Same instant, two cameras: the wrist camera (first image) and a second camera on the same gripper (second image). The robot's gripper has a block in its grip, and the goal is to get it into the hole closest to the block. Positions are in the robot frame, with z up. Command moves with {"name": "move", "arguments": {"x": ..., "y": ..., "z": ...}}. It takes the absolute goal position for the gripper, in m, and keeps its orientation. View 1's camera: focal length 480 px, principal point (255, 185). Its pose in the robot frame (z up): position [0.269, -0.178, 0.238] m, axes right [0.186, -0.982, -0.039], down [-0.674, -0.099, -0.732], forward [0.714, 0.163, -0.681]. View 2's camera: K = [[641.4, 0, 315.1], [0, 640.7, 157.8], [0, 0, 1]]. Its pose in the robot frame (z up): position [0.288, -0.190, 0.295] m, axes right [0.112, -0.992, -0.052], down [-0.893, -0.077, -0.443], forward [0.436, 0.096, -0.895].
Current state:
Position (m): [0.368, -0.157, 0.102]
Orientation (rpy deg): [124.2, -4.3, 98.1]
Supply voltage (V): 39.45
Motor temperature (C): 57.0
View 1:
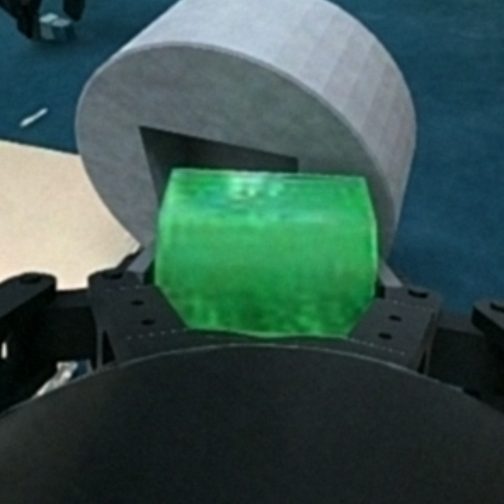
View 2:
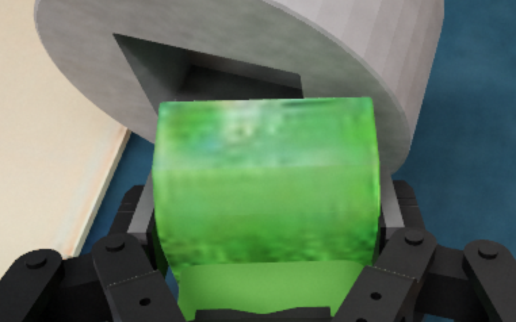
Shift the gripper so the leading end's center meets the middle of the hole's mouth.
{"name": "move", "arguments": {"x": 0.388, "y": -0.136, "z": 0.099}}
